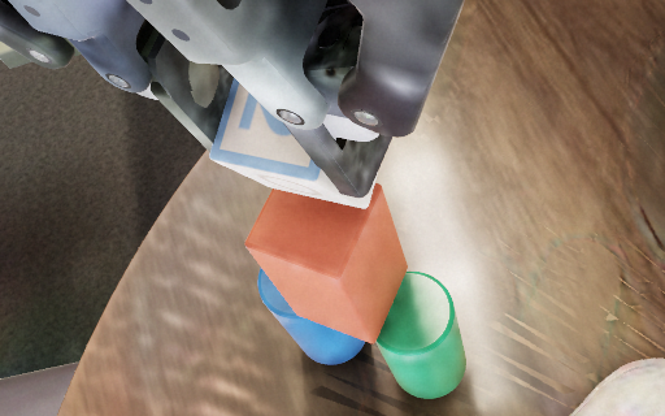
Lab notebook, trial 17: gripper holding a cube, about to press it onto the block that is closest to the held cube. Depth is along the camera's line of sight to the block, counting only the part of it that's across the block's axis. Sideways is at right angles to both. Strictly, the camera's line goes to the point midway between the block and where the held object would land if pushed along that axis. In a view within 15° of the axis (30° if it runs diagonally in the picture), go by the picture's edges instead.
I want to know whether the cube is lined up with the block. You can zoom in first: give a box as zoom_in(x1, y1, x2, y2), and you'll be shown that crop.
zoom_in(180, 0, 550, 370)
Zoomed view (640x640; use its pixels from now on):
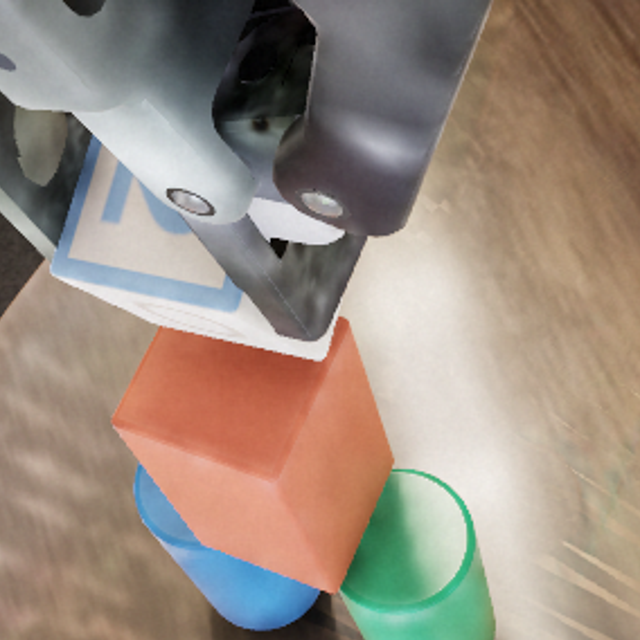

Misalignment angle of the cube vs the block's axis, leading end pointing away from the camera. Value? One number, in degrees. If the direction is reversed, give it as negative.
7

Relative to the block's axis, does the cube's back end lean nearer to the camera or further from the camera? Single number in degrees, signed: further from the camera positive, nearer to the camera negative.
-7

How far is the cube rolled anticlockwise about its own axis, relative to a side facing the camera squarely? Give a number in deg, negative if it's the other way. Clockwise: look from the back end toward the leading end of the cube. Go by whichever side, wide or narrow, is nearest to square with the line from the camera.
20

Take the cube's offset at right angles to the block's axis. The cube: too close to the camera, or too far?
Too far

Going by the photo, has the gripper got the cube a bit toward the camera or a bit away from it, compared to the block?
A bit away from the camera, 9.3 mm.

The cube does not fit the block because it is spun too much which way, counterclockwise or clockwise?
counterclockwise

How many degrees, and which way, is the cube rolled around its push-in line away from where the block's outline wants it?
3° counterclockwise.

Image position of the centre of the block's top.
(228, 369)

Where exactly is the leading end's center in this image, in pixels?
(265, 248)

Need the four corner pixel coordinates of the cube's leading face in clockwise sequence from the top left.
(207, 140), (382, 167), (327, 363), (153, 324)

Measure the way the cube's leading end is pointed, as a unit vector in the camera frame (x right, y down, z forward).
[0.42, 0.21, 0.88]

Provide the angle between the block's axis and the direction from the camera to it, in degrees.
29

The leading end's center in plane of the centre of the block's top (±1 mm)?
no

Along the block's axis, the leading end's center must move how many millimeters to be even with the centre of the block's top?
13.0 mm

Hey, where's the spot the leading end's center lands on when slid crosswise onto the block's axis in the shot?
(208, 331)

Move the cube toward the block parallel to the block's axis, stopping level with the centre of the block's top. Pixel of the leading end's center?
(281, 289)
